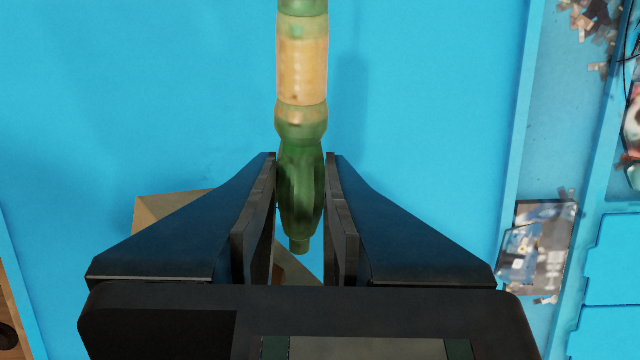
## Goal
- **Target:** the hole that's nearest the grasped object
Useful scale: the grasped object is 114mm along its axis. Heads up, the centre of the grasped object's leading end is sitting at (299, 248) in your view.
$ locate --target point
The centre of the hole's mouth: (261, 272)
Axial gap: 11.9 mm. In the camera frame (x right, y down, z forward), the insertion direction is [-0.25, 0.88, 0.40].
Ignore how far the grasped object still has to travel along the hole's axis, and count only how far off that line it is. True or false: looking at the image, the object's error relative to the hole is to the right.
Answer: True
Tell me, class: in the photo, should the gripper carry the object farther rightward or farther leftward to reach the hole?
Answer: It should carry it farther leftward.
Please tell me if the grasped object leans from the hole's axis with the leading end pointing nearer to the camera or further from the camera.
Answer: further
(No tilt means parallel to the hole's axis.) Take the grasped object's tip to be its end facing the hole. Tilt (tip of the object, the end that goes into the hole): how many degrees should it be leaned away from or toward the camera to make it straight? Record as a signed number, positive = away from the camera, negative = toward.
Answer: -9°
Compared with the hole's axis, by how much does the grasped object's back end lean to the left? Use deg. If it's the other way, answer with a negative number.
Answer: 12
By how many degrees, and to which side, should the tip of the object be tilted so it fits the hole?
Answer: 12° to the left
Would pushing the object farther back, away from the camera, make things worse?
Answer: Yes
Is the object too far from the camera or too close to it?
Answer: Too far from the camera, by 1.4 mm.
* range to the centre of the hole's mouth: 17.8 cm
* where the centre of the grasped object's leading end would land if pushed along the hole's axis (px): (291, 278)
